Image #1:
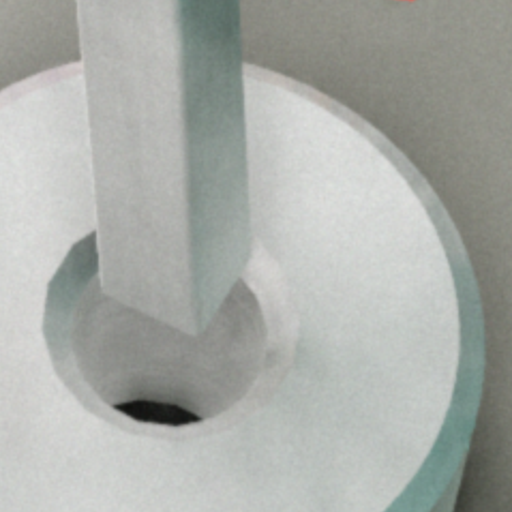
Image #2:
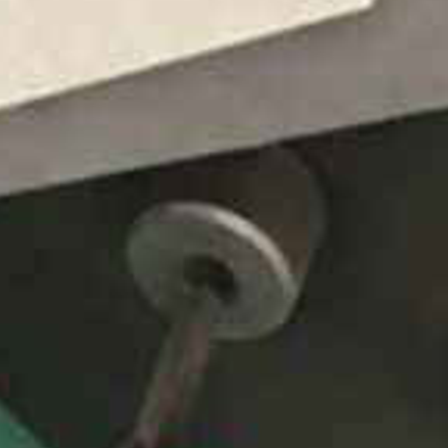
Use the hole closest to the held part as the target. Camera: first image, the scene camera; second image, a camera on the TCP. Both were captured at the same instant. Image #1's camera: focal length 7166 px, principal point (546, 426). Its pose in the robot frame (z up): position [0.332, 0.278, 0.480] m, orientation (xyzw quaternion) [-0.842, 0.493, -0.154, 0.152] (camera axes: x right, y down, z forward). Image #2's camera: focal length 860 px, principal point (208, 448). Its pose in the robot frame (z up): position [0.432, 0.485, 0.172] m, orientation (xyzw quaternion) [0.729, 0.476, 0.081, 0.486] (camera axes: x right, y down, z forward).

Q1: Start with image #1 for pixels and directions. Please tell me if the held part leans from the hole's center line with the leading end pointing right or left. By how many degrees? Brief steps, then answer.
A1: Leading end at (176, 274)
30 mm back along its center line: (160, 38)
If it were straight, that would be at (206, 76)
The difference has a component of 50.7 px left
At about 15.48 px/mm, that's 50.7 / 15.48 = 3.3 mm
Its tail end leans asin(3.3 / 30) = 6° that way, so its leading end points right
=> 6° right
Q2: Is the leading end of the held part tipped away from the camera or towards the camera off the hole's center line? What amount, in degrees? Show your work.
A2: If it were straight, the held part would be seen about 26° from end-on
It's seen about 31° from end-on
Its tail end leans 31 - 26 = 5° away from the camera, so its leading end points towards the camera
=> 5° towards
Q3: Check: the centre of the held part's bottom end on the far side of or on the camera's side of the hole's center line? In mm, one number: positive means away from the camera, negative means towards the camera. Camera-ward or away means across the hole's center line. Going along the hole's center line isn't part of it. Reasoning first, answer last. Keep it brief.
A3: Image #1: leading end at (176, 274), hole at (170, 323)
Image #2: leading end at (204, 297), hole at (205, 281)
Let g be the gap along the axis, d the offset away from image #1's camera, and s the offset to the right in image #1
s ≈ -0.1 mm
In image #1 it looks 3.4 mm out along the axis: 0.43 g + 0.9 d = 3.4
In image #2 it looks 3.7 mm out along the axis: 0.76 g + 0.17 d + 0.63 s = 3.7
Solving: g = 4.6 mm, d = 1.6 mm
=> 1.6
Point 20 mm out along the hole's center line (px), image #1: (189, 196)
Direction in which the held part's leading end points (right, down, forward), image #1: [-0.01, 0.49, 0.87]
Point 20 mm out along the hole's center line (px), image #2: (175, 340)
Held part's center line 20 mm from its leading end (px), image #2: (184, 358)
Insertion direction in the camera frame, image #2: [0.34, -0.78, 0.52]
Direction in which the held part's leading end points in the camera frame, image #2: [0.22, -0.79, 0.57]
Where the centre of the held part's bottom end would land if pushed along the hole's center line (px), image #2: (210, 284)
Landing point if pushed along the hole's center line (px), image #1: (172, 302)
